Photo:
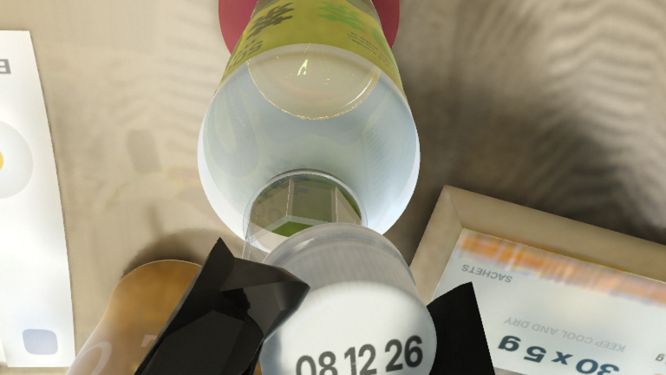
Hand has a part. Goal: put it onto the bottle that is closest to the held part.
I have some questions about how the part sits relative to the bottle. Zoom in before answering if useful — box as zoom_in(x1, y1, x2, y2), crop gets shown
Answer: zoom_in(170, 45, 500, 375)
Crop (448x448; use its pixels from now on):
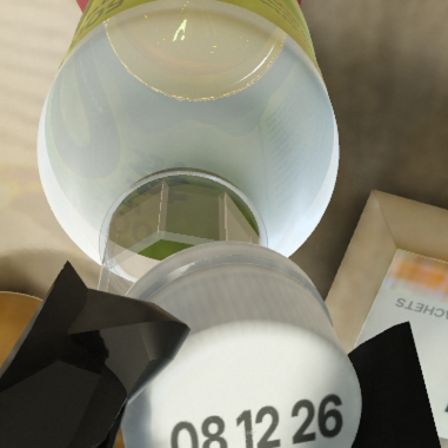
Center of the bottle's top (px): (178, 306)
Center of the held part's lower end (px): (217, 338)
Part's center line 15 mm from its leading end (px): (238, 401)
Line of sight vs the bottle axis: 34 deg
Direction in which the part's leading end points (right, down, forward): [-0.19, -0.39, 0.90]
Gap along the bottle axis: 8 mm
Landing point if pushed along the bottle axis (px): (216, 305)
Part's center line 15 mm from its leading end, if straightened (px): (218, 407)
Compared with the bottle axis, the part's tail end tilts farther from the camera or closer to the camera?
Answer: Closer
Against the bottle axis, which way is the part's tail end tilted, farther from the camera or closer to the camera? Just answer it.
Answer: Closer
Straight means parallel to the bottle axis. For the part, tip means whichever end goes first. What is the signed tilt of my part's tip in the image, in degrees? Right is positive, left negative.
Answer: -10°
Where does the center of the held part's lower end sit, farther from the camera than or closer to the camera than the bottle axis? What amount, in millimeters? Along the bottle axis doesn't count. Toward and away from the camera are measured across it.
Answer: 0 mm
